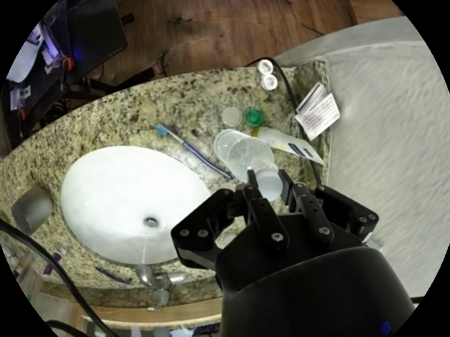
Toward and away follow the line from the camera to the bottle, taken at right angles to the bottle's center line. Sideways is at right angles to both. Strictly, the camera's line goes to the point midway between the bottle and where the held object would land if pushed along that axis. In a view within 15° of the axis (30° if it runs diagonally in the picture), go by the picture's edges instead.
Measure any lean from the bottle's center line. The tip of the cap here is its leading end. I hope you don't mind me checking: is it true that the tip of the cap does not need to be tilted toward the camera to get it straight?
No
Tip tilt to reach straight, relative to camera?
12° toward the camera.
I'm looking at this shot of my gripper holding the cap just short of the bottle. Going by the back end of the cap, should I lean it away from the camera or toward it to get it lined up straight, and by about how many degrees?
Away from the camera, 12°
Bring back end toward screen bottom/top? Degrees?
Toward screen top, 12°
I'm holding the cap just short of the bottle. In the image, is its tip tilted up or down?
Up
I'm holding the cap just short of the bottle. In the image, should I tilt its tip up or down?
Down
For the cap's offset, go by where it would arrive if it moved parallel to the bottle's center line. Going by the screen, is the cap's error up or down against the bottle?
The error is down on the screen.
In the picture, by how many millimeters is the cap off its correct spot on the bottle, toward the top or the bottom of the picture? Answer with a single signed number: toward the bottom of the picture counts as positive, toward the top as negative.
+8.5 mm
